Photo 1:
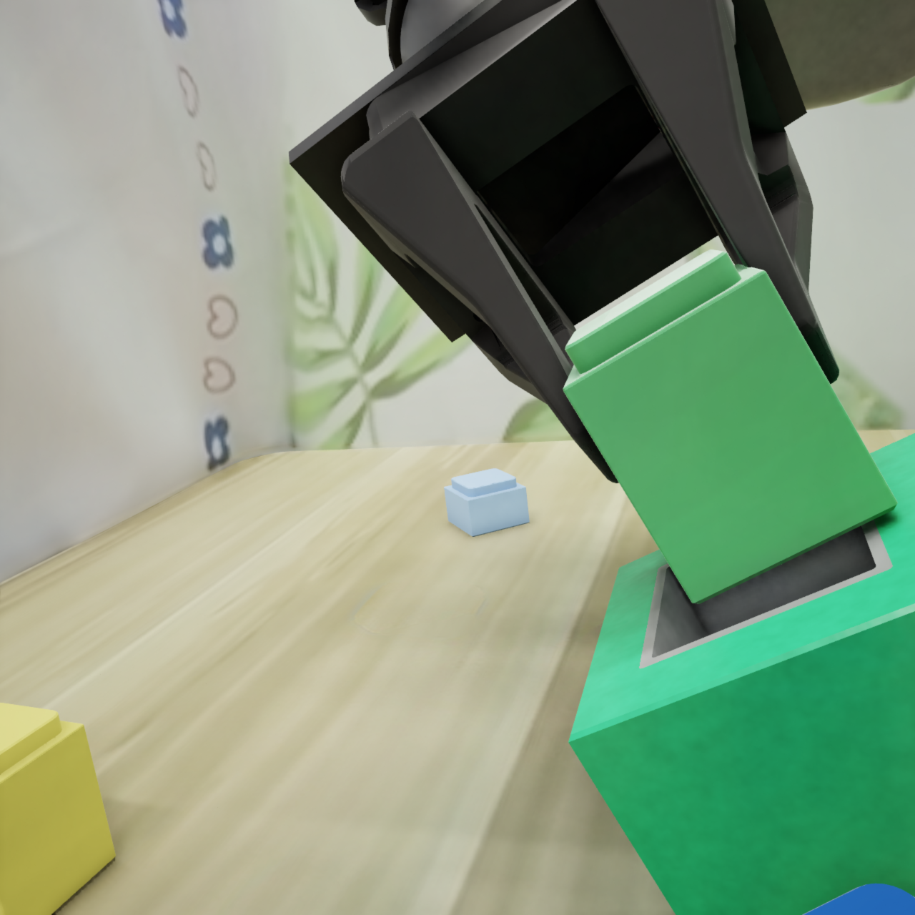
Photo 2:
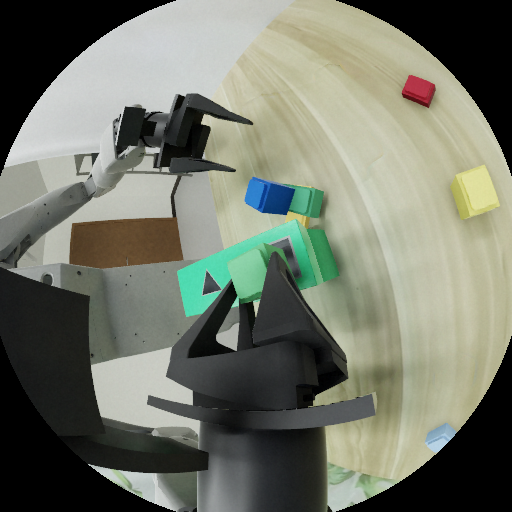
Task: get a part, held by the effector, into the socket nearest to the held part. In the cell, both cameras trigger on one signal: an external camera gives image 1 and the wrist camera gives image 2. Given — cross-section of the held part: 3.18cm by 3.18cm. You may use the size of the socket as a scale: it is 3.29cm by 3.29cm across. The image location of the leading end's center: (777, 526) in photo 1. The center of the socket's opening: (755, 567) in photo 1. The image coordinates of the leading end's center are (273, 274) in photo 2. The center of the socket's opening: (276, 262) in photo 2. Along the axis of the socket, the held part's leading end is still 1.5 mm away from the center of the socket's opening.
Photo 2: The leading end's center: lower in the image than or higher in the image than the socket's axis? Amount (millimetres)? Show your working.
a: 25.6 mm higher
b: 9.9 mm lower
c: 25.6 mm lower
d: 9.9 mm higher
Leading end at (273, 274), socket at (276, 262)
Gap along the axis ≈ 1.5 mm
Pushed straight in, it lands at (274, 274)
Its miss has a component of 11.6 px down in the image
Scale that way ≈ 1.17 px/mm
Offset = 11.6 / 1.17 = 9.9 mm
Final answer: b
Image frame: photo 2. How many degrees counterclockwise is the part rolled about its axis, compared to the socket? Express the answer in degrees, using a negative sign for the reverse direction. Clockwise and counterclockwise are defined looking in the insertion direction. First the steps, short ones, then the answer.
Across its leading end, its midline runs from (266, 257) to (280, 291)
Matched to the socket, that would run from (268, 256) to (278, 292)
So it's rolled about 7° counterclockwise
Final answer: 7
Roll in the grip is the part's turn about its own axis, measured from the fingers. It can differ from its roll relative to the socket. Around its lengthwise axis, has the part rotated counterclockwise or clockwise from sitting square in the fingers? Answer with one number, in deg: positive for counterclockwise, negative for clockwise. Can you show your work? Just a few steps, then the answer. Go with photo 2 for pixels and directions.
Across its leading end, its midline runs from (266, 257) to (280, 291)
Square in the fingers, that would run from (266, 257) to (280, 291)
So it's rolled about 0°
Final answer: 0
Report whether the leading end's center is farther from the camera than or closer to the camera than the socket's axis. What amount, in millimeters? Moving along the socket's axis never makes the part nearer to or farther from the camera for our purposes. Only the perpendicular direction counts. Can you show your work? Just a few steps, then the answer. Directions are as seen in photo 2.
Photo 2: leading end at (273, 274), socket at (276, 262)
Photo 1: leading end at (777, 526), socket at (755, 567)
Let g be the gap along the axis, d the offset away from photo 2's camera, and s the offset downward in photo 2
s ≈ 9.9 mm
In photo 2 it looks 1.2 mm out along the axis: 0.37 g + 0.93 d - 0.08 s = 1.2
In photo 1 it looks 4.2 mm out along the axis: 0.93 g - 0.18 d + 0.31 s = 4.2
Solving: g = 1.5 mm, d = 1.5 mm
Final answer: Farther, 1.5 mm
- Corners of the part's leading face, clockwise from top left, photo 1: (683, 539), (848, 455), (901, 508), (694, 608)
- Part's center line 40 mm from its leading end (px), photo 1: (651, 312)
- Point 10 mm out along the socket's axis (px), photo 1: (723, 513)
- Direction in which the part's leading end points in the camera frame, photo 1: [0.53, 0.84, 0.10]
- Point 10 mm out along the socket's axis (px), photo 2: (271, 261)
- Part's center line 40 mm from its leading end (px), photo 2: (250, 274)
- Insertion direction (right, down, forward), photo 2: [0.47, 0.08, 0.88]
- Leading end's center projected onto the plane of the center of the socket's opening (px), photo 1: (781, 534)
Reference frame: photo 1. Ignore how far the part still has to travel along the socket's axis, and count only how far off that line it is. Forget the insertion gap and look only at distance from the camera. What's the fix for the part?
Move it toward the camera.
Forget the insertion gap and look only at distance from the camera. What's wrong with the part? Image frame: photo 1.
Too far from the camera.
